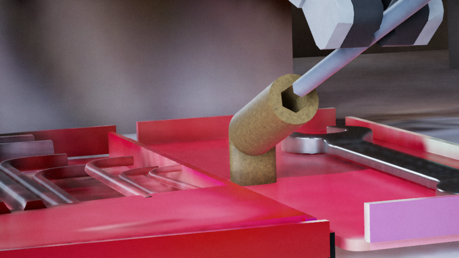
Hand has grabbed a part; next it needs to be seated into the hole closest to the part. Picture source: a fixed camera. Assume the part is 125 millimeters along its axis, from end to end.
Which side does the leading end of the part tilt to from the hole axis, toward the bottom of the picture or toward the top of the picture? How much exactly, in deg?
down, 2°

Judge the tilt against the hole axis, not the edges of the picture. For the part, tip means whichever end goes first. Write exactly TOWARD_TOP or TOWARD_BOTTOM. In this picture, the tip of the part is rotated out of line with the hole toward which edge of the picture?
TOWARD_BOTTOM

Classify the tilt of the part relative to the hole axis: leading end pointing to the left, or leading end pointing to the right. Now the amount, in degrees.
left, 3°

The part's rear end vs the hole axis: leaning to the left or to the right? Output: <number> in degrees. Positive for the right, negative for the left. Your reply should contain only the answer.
3

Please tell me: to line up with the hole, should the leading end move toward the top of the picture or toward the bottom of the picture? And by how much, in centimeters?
down, 0.2 cm

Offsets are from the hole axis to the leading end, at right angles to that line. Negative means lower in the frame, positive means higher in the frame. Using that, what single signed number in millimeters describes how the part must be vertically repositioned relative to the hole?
-2 mm
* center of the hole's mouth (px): [294, 98]
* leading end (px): [300, 88]
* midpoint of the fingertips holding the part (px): [385, 37]
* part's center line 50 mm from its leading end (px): [369, 35]
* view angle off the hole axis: 26°
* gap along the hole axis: 0.6 cm
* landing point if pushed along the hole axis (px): [294, 93]
